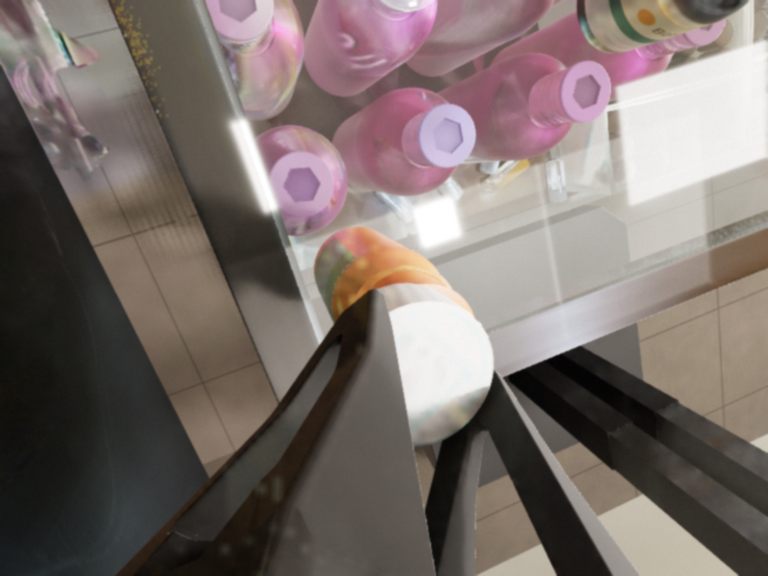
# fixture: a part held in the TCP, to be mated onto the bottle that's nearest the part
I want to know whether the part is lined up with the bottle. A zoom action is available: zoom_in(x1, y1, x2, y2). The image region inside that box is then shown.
zoom_in(180, 150, 470, 440)
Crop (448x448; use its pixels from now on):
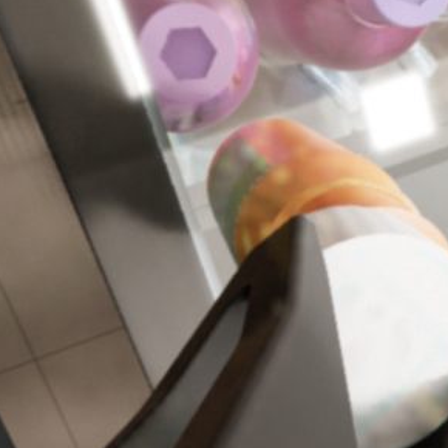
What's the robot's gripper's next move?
Move the part 12.1 mm right and 3.2 mm toward the bottom of the picture. Then push it straight on.
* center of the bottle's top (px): (375, 294)
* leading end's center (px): (339, 308)
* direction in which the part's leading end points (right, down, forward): [-0.26, -0.25, 0.93]
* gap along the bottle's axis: 13.4 mm
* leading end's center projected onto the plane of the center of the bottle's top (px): (321, 285)
